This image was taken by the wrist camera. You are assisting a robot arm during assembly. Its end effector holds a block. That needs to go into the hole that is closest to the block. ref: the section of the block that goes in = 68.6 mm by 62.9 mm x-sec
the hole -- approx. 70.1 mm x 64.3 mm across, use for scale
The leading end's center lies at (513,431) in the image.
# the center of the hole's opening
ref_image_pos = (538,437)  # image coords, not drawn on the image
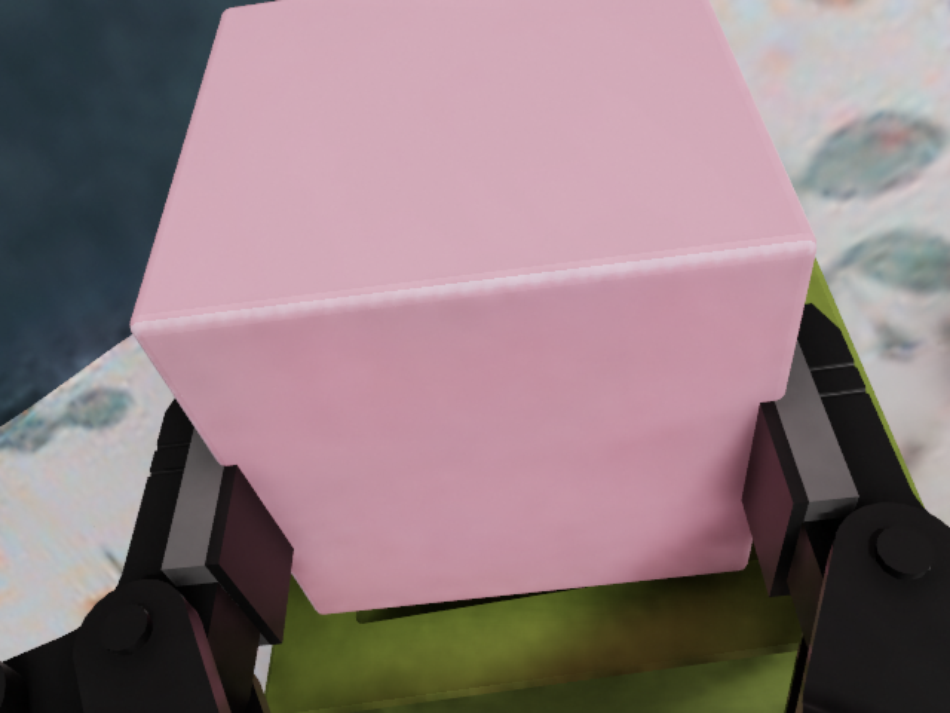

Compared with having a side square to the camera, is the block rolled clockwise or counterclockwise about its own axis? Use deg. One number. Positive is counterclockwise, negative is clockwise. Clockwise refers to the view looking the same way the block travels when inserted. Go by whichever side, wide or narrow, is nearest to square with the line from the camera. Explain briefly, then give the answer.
Across its leading end, its midline runs from (330,454) to (704,408)
Square to the camera, that would run from (329,469) to (699,393)
So it's rolled about 6° clockwise
=> -6

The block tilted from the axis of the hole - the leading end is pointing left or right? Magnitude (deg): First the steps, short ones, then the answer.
Leading end at (513,431)
50 mm back along its center line: (470,225)
If it were straight, that would be at (412,223)
The difference has a component of 51.2 px right
At about 7.24 px/mm, that's 51.2 / 7.24 = 7.1 mm
Its back end leans asin(7.1 / 50) = 8° that way, so its leading end points left
=> 8° left

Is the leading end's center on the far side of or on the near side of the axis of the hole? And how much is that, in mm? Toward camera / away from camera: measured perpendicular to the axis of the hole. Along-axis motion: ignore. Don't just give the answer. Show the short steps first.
Leading end at (513,431), hole at (538,437)
Gap along the axis ≈ 8.1 mm
Pushed straight in, it lands at (525,456)
Its miss has a component of 12.1 px to the near side
Scale that way ≈ 4.16 px/mm
Offset = 12.1 / 4.16 = 2.9 mm
=> 2.9 mm to the near side

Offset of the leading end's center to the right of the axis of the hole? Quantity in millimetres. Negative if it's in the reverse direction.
-3.8

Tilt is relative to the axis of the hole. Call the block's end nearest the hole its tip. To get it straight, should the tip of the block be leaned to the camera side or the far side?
Lean it 6° to the camera side.

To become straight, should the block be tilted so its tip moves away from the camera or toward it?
It should be tilted so its tip moves toward the camera.

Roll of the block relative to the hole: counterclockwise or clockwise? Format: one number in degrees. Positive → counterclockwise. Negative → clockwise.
+1

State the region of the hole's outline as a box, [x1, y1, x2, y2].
[355, 279, 769, 625]

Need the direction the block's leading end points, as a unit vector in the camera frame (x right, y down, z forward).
[0.15, 0.63, 0.76]

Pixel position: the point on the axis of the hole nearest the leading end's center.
(527,412)

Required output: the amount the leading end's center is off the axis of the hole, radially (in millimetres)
4.8
